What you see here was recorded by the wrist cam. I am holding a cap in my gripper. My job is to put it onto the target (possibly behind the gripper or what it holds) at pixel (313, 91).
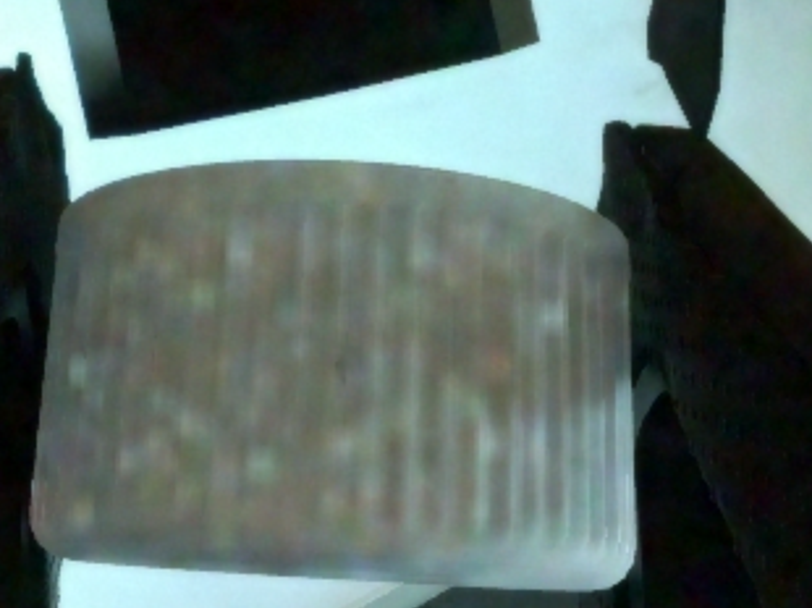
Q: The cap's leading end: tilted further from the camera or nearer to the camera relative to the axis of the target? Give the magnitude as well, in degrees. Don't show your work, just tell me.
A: further, 24°
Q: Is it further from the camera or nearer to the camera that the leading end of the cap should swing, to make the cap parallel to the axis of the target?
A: nearer
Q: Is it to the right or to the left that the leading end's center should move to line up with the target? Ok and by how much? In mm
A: 0 mm
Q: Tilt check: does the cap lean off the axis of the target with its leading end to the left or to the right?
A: right
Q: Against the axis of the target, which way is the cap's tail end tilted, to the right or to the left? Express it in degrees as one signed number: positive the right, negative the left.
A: -14
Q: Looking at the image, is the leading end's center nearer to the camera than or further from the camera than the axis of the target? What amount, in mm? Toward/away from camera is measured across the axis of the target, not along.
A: Unclear from this view: probably between 10 mm nearer and 13 mm further. I'd look again from closer, or from another side.
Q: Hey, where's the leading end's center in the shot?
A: (340, 246)
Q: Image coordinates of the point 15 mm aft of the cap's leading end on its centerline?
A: (329, 540)
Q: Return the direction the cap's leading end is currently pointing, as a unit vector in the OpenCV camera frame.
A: [0.05, -0.92, 0.40]
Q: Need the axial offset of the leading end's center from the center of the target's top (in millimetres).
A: 9 mm
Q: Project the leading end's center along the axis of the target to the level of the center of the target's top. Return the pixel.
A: (307, 92)
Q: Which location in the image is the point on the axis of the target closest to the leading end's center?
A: (347, 245)
